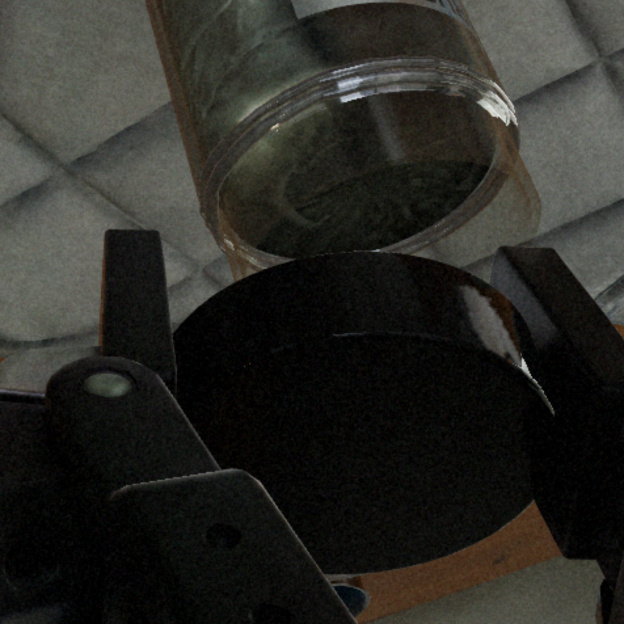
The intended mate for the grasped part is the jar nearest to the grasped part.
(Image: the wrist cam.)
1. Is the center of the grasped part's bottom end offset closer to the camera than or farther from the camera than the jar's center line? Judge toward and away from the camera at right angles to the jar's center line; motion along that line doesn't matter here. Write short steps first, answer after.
Leading end at (342, 383), jar at (387, 254)
Gap along the axis ≈ 17.5 mm
Pushed straight on, it lands at (303, 264)
Its miss has a component of 16.4 px closer to the camera
Scale that way ≈ 4.08 px/mm
Offset = 16.4 / 4.08 = 4.0 mm
=> Closer
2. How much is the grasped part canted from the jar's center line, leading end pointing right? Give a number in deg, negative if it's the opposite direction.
6
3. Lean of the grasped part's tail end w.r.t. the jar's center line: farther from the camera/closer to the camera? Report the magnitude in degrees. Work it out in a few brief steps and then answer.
If it were straight, the grasped part would be seen about 64° from end-on
It's seen about 51° from end-on
Its tail end leans 64 - 51 = 13° closer to the camera, so its leading end points farther from the camera
=> Closer, 13°
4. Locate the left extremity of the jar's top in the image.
(239, 302)
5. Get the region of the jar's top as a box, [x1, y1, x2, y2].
[234, 154, 542, 338]
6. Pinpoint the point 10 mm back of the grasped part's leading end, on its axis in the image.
(353, 451)
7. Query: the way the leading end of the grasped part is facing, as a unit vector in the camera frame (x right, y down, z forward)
[0.02, -0.65, 0.76]
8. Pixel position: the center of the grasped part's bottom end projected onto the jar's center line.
(431, 372)
